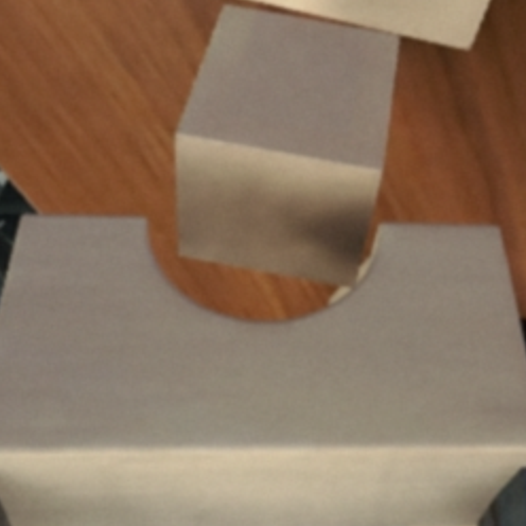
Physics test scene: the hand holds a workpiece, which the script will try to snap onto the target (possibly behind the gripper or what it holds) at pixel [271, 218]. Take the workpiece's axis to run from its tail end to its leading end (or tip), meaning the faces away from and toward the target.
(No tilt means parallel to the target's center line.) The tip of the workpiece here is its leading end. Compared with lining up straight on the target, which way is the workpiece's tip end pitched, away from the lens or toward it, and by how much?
Toward the lens, 2°
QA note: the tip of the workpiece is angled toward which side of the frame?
Left
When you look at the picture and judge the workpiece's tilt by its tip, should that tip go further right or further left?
The tip should go further right.
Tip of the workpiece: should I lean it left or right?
Right.
